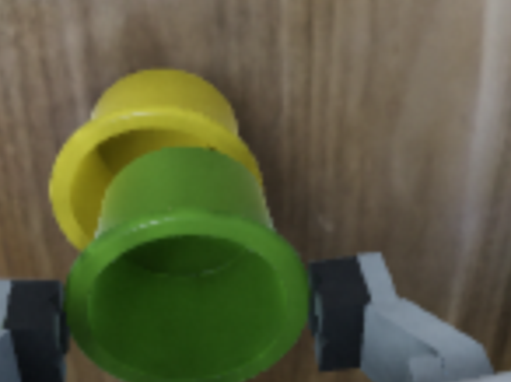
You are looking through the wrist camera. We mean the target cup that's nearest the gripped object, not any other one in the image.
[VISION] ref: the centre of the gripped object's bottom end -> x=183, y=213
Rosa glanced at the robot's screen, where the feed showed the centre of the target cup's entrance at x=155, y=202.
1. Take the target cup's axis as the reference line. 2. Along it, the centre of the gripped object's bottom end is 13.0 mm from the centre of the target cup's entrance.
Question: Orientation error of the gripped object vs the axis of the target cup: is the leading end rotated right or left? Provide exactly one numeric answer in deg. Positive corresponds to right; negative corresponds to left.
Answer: -3

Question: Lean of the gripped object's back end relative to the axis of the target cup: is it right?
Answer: Yes

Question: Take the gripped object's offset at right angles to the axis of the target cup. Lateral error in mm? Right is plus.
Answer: 7.2 mm

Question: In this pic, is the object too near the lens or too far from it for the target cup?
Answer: Too near

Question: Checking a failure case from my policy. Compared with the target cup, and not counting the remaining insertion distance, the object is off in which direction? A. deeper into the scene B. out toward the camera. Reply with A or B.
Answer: B
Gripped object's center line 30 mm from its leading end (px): x=186, y=294
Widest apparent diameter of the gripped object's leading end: 164 px
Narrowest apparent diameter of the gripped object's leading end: 130 px
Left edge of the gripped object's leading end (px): x=101, y=209
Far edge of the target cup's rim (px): x=149, y=268
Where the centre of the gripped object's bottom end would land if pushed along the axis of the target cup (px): x=185, y=183
